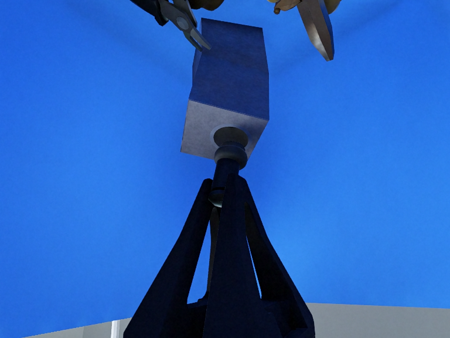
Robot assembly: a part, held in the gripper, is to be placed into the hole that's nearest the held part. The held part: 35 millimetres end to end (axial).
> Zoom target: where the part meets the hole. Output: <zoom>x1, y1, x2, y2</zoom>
<zoom>190, 100, 290, 200</zoom>
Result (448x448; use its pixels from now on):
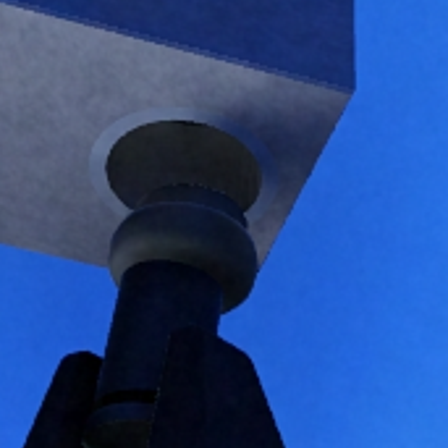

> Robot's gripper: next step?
Move the part 1.6 mm to the left and 2.0 mm further from the camera. Then slide it straight in.

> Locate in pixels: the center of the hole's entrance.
[183, 176]

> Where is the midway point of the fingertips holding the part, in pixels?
[156, 352]

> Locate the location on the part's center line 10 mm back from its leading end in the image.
[182, 275]

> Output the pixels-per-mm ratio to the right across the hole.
7.3

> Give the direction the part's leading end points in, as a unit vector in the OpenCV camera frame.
[0.13, -0.80, 0.59]

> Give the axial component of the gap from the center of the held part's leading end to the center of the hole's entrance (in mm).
8.6

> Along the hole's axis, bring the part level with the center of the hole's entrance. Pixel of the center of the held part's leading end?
[196, 167]
